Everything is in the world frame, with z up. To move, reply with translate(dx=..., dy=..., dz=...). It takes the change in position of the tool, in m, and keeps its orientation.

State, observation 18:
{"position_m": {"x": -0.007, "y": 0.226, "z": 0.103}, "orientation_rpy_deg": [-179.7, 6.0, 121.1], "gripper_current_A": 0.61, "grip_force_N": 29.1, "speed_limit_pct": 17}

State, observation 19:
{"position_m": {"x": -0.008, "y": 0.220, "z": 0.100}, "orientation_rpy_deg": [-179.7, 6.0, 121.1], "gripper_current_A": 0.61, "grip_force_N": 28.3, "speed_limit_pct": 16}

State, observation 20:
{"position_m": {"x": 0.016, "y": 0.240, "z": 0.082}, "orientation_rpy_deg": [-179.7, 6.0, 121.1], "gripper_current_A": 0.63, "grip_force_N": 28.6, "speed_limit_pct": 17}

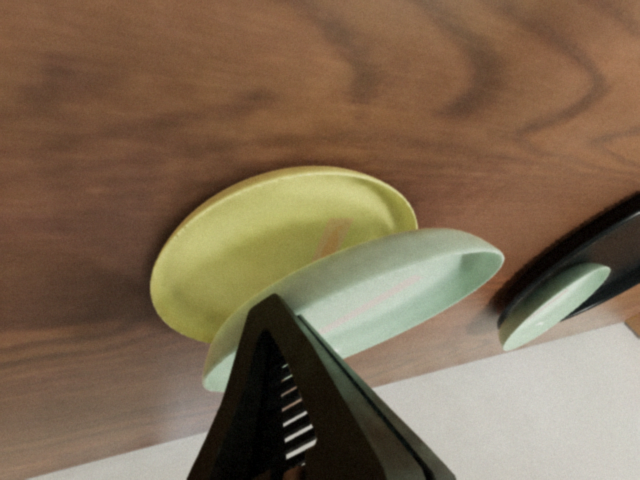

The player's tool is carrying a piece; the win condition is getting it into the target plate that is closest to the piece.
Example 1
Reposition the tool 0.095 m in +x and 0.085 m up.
translate(dx=0.095, dy=0.000, dz=0.085)
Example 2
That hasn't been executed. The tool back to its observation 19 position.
translate(dx=-0.024, dy=-0.020, dz=0.018)
